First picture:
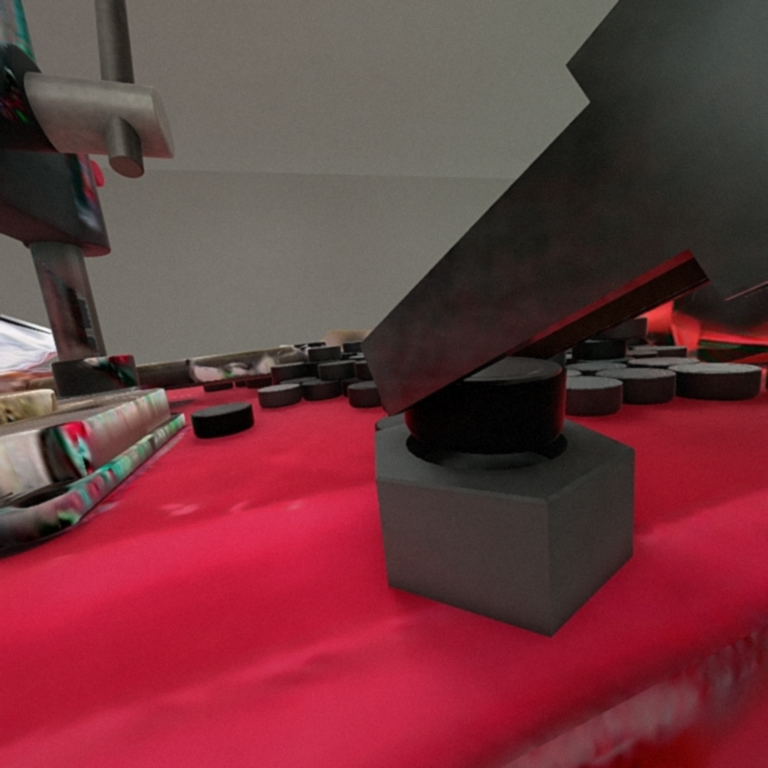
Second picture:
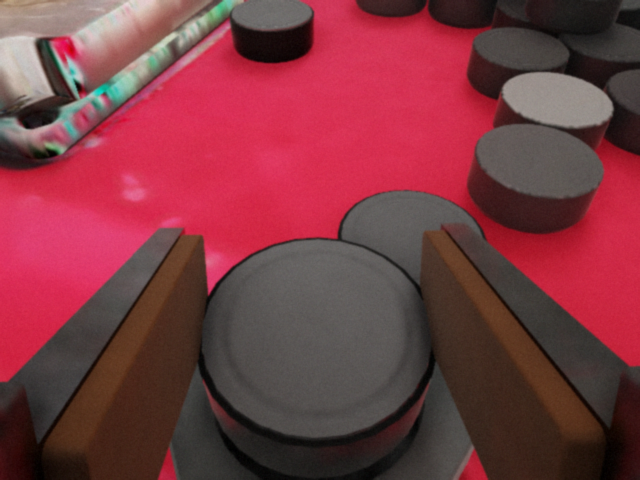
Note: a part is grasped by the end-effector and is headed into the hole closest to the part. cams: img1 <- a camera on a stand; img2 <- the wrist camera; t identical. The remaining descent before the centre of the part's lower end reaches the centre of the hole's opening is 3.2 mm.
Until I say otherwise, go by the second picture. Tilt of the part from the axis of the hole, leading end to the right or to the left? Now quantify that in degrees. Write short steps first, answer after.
Leading end at [316, 371]
10 mm back along its center line: [316, 339]
If it were straight, that would be at [316, 335]
The difference has a component of 0.0 px to the right
At about 6.69 px/mm, that's 0.0 / 6.69 = 0.0 mm
Its back end leans asin(0.0 / 10) = 0° that way
Final answer: 0 deg
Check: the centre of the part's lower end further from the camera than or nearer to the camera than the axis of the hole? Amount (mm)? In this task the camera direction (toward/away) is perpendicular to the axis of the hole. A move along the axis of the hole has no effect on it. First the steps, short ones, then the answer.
The second picture: leading end at [316, 371], hole at [318, 382]
The first picture: leading end at [479, 424], hole at [480, 437]
Let g be the gap along the axis, d the offset away from the second picture's camera, and s the offset to the right in the second picture
s ≈ -0.2 mm
In the second picture it looks 1.7 mm out along the axis: 0.5 g + 0.86 d = 1.7
In the first picture it looks 3.0 mm out along the axis: 0.94 g + 0.19 d + 0.27 s = 3.0
Solving: g = 3.2 mm, d = 0.1 mm
Final answer: Further, 0.1 mm
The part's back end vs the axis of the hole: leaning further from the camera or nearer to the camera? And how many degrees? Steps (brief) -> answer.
If it were straight, the part would be seen about 31° from end-on
It's seen about 28° from end-on
Its back end leans 31 - 28 = 3° nearer to the camera, so its leading end points further from the camera
Final answer: Nearer, 3 deg
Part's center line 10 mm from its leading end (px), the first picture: [478, 383]
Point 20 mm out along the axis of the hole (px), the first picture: [475, 353]
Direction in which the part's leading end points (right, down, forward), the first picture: [0.06, 0.98, 0.20]
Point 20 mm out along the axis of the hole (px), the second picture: [318, 308]
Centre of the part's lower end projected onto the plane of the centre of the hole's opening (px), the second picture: [316, 381]
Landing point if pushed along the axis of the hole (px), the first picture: [479, 437]
